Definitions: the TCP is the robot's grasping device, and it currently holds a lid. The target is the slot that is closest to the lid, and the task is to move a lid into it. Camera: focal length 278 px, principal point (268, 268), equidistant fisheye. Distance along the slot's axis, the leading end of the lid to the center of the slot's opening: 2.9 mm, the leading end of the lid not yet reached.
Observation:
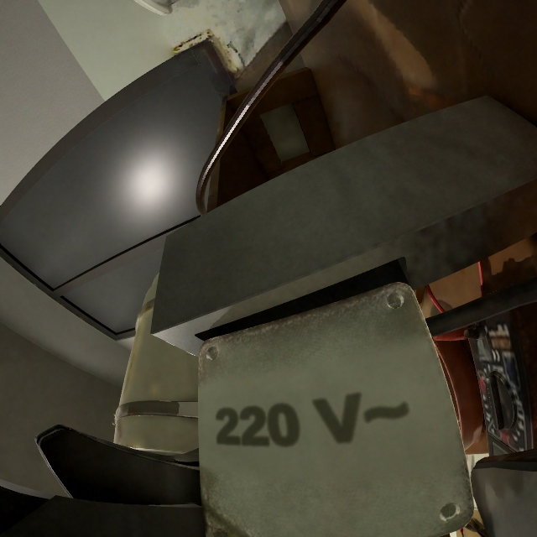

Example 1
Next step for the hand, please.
Roll the lid 3° counterclockwise, as seen from its back end. Move the lid 2.4 mm to the near side. Then push it straight in.
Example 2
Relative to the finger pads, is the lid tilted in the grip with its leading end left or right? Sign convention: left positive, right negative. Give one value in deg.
-1
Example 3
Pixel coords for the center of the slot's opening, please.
(298, 312)
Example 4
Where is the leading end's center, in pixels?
(301, 322)
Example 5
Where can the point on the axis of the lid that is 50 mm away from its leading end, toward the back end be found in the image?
(322, 463)
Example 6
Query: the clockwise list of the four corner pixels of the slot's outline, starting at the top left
(192, 334), (405, 255), (408, 282), (219, 349)
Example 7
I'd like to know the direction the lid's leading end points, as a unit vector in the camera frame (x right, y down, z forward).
[-0.09, -0.78, 0.63]
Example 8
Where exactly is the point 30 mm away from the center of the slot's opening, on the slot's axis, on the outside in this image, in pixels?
(312, 393)
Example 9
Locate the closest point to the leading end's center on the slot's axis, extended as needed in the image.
(299, 319)
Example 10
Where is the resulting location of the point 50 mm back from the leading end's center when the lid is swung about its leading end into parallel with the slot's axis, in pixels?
(325, 463)
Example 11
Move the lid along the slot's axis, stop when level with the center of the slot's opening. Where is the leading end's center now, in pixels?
(299, 315)
